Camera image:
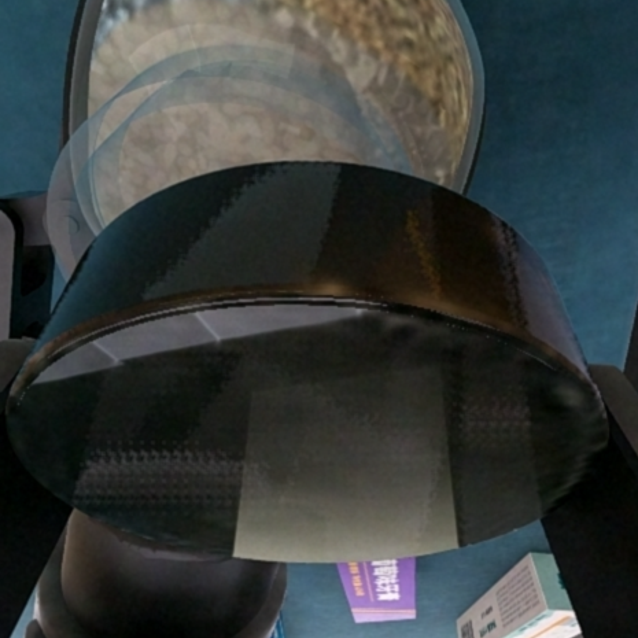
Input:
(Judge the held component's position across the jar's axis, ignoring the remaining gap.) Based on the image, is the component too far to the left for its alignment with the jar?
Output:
No
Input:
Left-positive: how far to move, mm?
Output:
13.6 mm
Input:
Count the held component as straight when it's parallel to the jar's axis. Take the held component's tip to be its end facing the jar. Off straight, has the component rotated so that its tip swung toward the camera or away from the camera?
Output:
Toward the camera
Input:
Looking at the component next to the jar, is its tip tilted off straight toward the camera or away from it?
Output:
Its tip is tilted off toward the camera.
